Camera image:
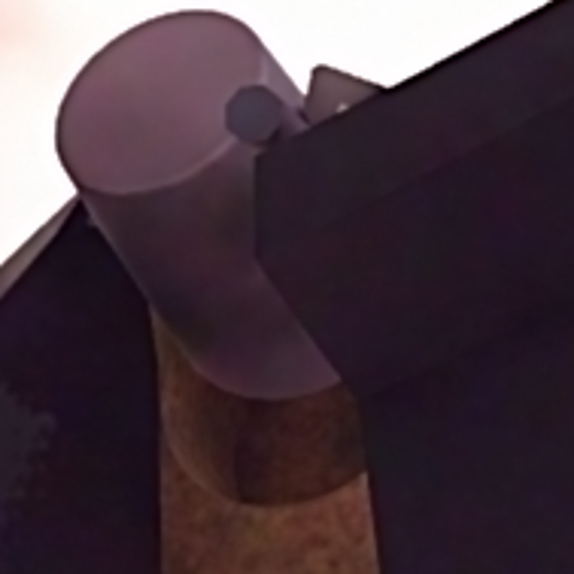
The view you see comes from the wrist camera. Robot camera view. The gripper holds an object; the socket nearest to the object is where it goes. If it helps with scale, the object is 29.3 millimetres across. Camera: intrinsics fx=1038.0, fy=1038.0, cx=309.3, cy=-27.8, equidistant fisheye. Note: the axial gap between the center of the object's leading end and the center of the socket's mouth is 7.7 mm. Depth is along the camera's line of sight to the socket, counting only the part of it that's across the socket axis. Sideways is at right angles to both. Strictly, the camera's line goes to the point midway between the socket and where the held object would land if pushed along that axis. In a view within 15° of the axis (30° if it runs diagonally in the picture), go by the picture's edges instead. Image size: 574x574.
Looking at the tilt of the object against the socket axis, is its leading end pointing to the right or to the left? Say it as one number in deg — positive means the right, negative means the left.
0
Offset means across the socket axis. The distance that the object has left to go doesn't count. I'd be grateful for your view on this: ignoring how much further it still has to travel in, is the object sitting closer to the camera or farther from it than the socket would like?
farther
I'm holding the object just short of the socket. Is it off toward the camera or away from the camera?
It's off away from the camera.
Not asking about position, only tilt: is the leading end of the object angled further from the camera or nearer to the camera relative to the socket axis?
further
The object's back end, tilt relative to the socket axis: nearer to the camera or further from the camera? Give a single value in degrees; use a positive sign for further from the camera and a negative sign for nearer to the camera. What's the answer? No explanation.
-4
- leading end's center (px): x=290, y=281
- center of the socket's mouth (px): x=289, y=373
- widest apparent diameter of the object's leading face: 257 px
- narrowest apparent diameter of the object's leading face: 207 px
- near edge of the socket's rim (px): x=367, y=470
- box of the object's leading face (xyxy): [173, 174, 415, 398]
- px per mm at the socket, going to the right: 8.6
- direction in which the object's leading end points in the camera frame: [0.34, 0.69, 0.64]
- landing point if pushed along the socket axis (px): x=315, y=314
